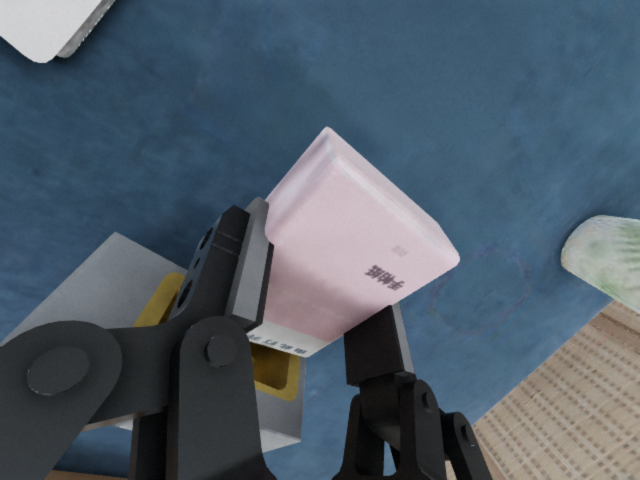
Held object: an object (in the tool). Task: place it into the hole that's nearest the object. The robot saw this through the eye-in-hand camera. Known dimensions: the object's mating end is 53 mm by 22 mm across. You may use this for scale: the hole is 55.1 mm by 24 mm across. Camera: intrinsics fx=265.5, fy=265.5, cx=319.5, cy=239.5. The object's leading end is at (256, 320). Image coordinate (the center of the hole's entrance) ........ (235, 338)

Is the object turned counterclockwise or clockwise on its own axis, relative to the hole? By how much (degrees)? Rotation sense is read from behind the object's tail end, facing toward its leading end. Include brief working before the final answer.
Across its leading end, its midline runs from (194, 299) to (304, 337)
Matched to the hole, that would run from (197, 293) to (304, 343)
So it's rolled about 7° counterclockwise
=> 7 degrees counterclockwise

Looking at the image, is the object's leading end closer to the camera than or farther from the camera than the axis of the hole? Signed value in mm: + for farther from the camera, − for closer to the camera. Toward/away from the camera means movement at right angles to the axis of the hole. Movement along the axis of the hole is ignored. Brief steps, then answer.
Leading end at (256, 320), hole at (235, 338)
Gap along the axis ≈ 6.5 mm
Pushed straight in, it lands at (247, 326)
Its miss has a component of 16.0 px farther from the camera
Scale that way ≈ 2.12 px/mm
Offset = 16.0 / 2.12 = 7.5 mm
=> +7.5

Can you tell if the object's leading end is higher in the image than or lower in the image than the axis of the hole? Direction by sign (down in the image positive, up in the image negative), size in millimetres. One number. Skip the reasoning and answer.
-1.0

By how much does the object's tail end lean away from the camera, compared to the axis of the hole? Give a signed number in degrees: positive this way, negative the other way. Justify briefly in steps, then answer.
Leading end at (256, 320)
50 mm back along its center line: (340, 247)
If it were straight, that would be at (347, 257)
The difference has a component of 0.0 px closer to the camera
At about 1.33 px/mm, that's 0.0 / 1.33 = 0.0 mm
Its tail end leans asin(0.0 / 50) = 0° that way
=> 0

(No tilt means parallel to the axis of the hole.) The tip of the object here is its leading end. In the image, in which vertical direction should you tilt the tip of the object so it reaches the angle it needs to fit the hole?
Up

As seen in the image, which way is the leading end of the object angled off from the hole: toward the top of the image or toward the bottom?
bottom

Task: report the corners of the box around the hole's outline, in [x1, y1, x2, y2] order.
[149, 281, 291, 392]

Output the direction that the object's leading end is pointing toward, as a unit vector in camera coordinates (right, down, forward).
[-0.65, 0.61, 0.46]

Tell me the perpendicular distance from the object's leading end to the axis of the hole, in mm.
7.6
